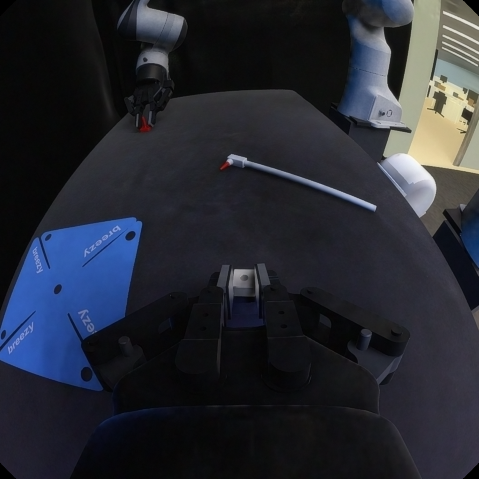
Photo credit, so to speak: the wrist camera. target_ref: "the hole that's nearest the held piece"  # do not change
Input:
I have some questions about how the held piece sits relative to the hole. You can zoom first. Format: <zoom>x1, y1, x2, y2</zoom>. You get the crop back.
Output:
<zoom>200, 240, 300, 340</zoom>
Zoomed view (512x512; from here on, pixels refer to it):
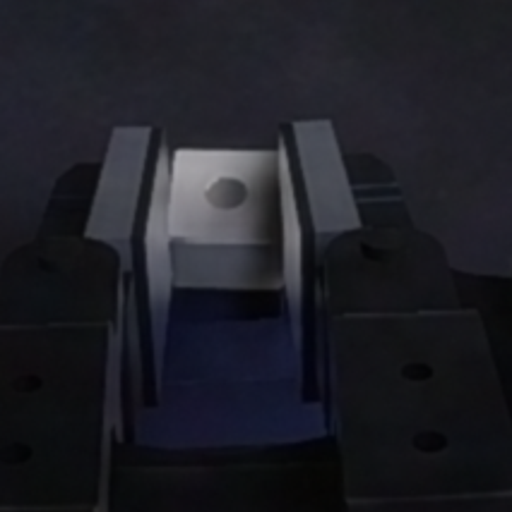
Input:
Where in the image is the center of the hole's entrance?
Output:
(220, 267)
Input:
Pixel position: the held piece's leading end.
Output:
(229, 243)
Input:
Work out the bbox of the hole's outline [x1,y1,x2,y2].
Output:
[160, 213, 284, 324]
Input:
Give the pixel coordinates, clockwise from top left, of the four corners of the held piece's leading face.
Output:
(177, 198), (287, 200), (285, 291), (168, 289)
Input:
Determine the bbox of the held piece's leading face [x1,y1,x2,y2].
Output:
[168, 198, 287, 291]
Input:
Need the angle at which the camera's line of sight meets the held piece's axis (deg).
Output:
36.1
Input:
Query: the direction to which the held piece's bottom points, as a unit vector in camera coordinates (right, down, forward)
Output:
[0.06, 0.75, 0.66]
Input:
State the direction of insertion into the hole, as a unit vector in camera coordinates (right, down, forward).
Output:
[0.05, 0.65, 0.76]
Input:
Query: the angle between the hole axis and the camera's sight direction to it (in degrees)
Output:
26.9
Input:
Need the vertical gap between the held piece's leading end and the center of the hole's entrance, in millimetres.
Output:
2.4
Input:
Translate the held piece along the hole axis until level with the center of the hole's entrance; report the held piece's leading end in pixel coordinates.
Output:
(230, 251)
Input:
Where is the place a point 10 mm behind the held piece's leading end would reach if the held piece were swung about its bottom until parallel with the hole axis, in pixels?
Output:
(227, 210)
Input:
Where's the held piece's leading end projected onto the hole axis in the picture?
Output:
(220, 260)
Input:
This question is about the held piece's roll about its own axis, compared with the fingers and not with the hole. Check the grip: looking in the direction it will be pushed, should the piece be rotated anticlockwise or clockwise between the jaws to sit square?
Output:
It should be rotated anticlockwise between the jaws.
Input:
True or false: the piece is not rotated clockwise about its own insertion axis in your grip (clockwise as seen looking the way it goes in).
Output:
False
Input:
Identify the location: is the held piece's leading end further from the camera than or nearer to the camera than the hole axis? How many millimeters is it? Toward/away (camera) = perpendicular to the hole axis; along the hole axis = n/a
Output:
2.7 mm further
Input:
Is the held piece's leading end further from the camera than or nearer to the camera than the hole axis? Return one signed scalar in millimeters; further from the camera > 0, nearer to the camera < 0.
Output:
2.7
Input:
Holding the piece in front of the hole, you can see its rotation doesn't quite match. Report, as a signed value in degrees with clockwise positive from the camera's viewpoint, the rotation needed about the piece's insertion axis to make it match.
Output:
-5.6 degrees
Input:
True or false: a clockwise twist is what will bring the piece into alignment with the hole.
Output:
False
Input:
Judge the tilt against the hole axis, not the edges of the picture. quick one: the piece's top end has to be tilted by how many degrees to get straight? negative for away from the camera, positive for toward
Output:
+8.0°
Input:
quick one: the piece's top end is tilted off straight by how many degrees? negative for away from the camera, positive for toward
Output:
-8.0°
